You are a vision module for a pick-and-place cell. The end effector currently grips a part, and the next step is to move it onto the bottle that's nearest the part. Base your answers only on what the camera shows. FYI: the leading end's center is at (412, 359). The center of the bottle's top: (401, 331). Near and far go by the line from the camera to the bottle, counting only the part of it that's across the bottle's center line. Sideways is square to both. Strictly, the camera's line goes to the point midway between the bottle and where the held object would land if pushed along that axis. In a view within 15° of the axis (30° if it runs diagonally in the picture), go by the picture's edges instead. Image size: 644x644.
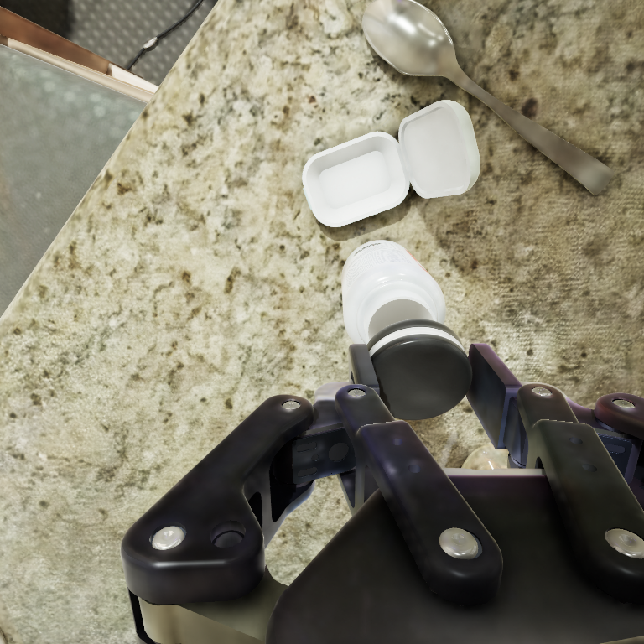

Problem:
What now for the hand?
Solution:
Swing the part's rear end 5° right and 14° to the near side, pivoting on its leading end. Shift the part 4.2 mm to the near side. Then guide it straight on.
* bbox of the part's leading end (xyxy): [361, 317, 463, 397]
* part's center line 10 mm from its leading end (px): (416, 376)
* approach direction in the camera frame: [0.03, -0.32, 0.95]
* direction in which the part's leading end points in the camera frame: [0.02, -0.56, 0.83]
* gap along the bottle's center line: 22.5 mm
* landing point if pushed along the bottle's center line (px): (403, 339)
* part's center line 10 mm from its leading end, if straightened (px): (416, 370)
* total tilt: 15°
